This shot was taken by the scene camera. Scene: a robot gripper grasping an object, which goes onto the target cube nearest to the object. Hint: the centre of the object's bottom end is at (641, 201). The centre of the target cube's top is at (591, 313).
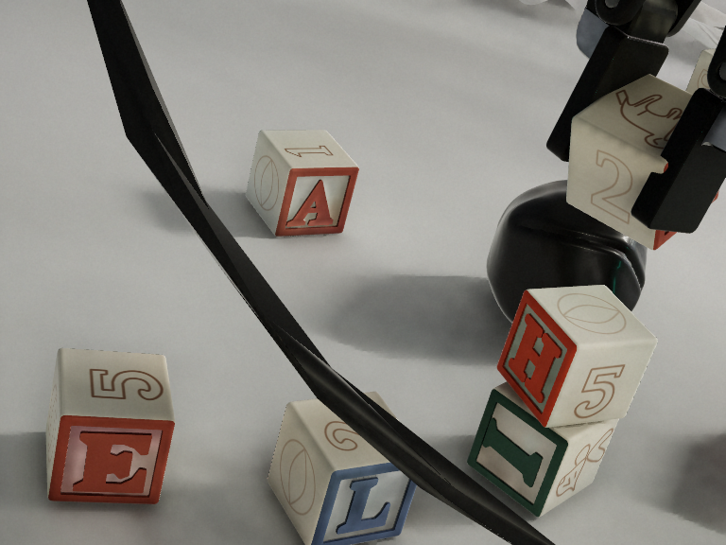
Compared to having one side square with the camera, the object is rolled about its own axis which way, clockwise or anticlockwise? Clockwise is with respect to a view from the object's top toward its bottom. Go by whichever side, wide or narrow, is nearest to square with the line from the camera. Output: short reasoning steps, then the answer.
Across its bottom, its midline runs from (597, 177) to (687, 226)
Square to the camera, that would run from (585, 196) to (698, 206)
So it's rolled about 33° clockwise
Answer: Clockwise
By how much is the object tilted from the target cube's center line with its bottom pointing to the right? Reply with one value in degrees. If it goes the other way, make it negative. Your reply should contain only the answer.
11
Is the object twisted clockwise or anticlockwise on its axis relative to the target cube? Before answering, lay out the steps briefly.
Across its bottom, its midline runs from (597, 177) to (687, 226)
Matched to the target cube, that would run from (611, 170) to (673, 234)
So it's rolled about 20° anticlockwise
Answer: Anticlockwise
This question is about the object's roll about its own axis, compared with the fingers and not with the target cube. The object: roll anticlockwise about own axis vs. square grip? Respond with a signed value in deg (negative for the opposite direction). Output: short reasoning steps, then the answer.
Across its bottom, its midline runs from (597, 177) to (687, 226)
Square in the fingers, that would run from (604, 172) to (680, 231)
So it's rolled about 11° anticlockwise
Answer: 11
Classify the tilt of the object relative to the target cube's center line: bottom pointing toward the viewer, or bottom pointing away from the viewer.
Away
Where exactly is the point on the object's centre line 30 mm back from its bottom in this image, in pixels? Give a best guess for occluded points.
(650, 115)
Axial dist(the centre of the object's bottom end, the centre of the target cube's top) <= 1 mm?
No
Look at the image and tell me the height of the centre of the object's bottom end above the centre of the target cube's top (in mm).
39.5 mm
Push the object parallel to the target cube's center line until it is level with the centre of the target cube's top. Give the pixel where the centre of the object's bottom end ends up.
(595, 317)
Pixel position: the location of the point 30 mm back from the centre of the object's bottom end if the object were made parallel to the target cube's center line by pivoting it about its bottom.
(679, 104)
